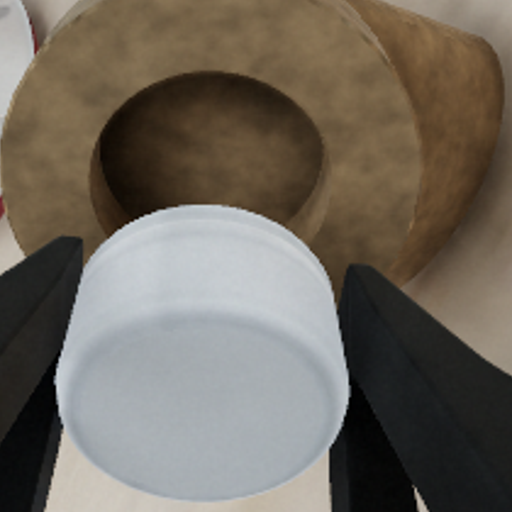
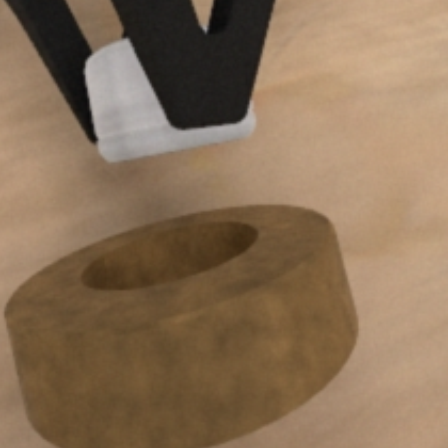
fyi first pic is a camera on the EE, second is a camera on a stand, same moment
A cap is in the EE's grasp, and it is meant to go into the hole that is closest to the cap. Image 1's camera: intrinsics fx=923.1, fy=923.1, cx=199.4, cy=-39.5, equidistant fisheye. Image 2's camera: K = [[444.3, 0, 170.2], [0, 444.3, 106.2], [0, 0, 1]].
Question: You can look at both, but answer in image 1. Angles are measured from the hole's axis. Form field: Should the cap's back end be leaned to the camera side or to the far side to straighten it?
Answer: The back end should be leaned 4° to the camera side.

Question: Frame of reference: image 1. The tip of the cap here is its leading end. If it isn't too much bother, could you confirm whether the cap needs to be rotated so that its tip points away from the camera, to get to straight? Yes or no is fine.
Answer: Yes

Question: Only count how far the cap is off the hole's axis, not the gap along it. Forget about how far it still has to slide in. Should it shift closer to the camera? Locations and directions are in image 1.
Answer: Yes
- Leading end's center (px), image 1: (204, 302)
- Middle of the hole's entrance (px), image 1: (210, 186)
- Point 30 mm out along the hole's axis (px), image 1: (206, 300)
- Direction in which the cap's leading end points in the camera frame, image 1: [0.02, -0.27, 0.96]
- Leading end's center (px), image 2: (179, 149)
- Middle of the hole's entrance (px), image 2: (169, 250)
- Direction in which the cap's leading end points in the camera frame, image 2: [0.18, 0.98, -0.09]
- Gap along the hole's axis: 18.1 mm
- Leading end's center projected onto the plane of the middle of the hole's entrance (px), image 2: (201, 236)
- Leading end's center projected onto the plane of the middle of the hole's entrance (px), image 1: (206, 235)

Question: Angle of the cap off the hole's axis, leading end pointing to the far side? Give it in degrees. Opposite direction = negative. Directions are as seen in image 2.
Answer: -3

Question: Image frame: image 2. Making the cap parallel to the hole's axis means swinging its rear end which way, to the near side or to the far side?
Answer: Near side
